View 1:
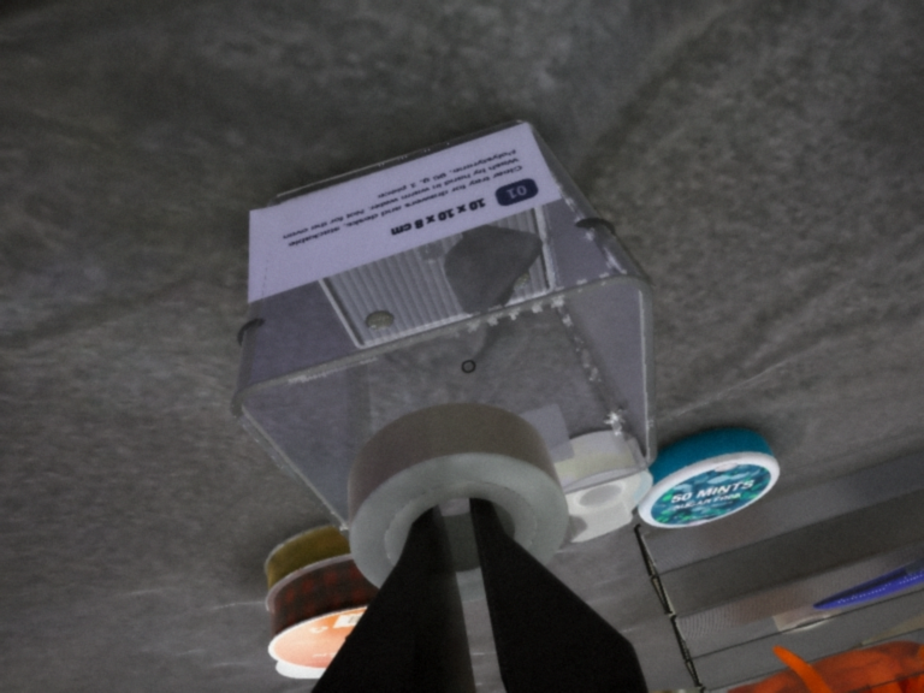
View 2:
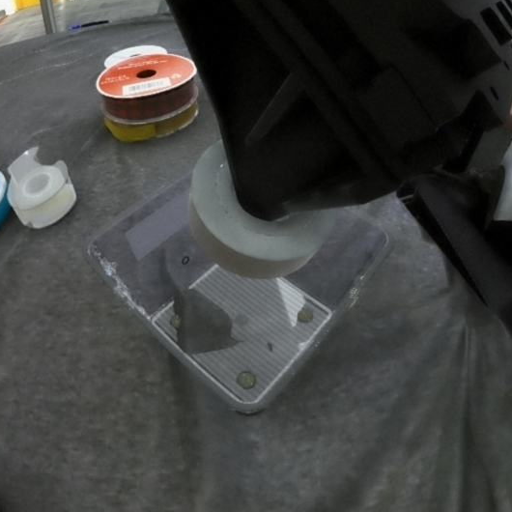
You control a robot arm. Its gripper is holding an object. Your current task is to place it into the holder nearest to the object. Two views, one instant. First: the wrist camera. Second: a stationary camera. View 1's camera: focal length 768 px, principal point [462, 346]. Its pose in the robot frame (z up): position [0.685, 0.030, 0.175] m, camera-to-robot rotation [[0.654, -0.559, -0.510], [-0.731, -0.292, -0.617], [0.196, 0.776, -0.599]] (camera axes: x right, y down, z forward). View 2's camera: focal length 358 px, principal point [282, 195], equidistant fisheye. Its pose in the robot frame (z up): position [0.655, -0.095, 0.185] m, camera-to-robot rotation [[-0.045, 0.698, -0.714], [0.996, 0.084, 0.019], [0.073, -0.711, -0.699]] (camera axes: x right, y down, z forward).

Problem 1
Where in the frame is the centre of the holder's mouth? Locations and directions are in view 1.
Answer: [475, 439]
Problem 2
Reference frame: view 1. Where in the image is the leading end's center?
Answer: [451, 480]
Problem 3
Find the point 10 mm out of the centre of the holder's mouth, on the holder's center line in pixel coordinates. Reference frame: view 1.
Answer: [483, 471]
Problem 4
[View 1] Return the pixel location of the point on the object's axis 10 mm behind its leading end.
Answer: [456, 509]
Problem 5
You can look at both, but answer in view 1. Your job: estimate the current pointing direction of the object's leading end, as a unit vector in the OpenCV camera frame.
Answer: [-0.14, -0.58, 0.80]
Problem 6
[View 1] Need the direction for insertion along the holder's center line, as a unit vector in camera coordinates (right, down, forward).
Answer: [-0.20, -0.78, 0.60]
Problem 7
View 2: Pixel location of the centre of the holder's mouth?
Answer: [238, 242]
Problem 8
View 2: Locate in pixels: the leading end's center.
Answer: [256, 214]
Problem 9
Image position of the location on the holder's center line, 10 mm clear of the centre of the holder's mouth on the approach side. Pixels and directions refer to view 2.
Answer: [238, 226]
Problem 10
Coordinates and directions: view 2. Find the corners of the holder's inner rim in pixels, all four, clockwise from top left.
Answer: [81, 245], [234, 142], [394, 233], [251, 413]
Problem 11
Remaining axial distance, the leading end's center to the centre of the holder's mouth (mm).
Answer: 10.8 mm
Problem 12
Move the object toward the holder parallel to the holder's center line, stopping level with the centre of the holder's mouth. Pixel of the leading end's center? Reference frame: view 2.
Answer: [256, 232]
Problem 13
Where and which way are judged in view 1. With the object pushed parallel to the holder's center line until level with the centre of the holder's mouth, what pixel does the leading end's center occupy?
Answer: [443, 445]
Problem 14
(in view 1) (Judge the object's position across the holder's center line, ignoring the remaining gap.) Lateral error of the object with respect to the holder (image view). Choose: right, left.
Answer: Left
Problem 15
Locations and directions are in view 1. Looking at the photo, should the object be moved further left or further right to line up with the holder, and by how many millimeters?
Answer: Further right, 8.8 mm
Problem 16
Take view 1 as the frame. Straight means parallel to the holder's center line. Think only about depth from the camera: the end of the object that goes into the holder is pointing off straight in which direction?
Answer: Away from the camera
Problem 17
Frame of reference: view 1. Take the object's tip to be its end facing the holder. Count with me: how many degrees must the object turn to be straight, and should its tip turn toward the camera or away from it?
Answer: 17 degrees, toward the camera.
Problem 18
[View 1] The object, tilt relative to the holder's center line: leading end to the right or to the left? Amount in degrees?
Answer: 1 degree right
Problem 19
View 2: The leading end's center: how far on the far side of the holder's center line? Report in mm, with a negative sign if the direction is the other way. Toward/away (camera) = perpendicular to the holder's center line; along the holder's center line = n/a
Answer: +5.3
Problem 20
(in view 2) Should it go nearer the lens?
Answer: Yes
